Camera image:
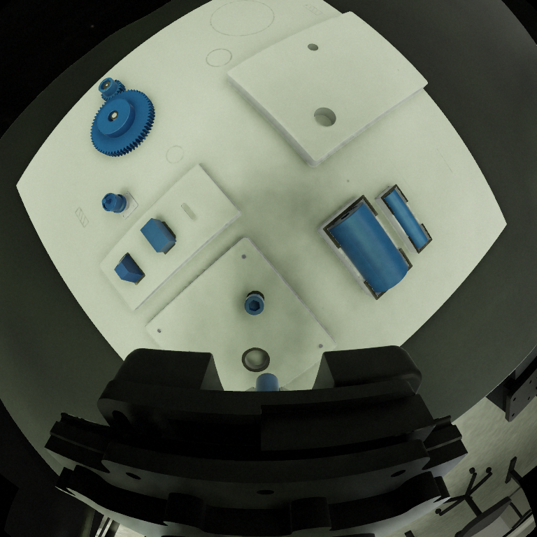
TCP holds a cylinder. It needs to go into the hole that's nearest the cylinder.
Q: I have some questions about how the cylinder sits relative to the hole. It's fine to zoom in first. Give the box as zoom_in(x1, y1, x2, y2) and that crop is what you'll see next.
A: zoom_in(210, 320, 310, 420)
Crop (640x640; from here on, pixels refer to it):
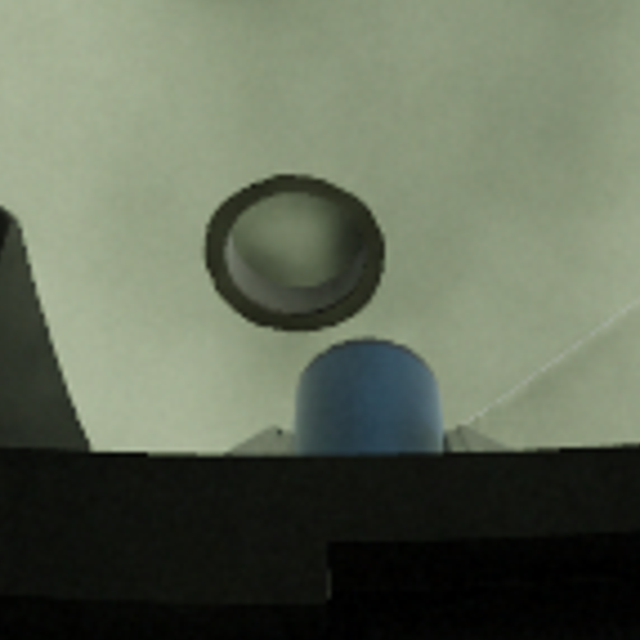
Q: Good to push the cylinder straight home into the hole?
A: No. Tilt the cylinder's tail end 5° away from the camera, pivoting on its leading end. Move the cylinder 8.8 mm left and 7.8 mm toward the camera. Then guide it straight in.
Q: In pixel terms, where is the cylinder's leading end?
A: (367,400)
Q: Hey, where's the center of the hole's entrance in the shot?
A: (295,255)
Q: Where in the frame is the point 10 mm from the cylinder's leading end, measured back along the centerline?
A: (368,441)
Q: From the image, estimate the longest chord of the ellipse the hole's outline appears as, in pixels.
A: 141 px
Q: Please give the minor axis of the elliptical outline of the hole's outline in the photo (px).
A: 122 px
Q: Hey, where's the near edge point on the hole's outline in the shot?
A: (297,192)
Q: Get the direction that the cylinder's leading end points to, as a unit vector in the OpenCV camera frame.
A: [-0.01, -0.02, 1.00]
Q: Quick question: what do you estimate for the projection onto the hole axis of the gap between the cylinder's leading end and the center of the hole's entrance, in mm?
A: 20.7 mm
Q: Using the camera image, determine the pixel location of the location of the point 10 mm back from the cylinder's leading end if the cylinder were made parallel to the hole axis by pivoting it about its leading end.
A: (368,448)
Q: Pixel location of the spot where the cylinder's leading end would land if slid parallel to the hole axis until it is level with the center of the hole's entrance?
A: (366,312)
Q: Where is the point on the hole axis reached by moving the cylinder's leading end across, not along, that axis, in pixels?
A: (289,339)
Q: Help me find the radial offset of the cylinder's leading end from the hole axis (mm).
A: 11.8 mm
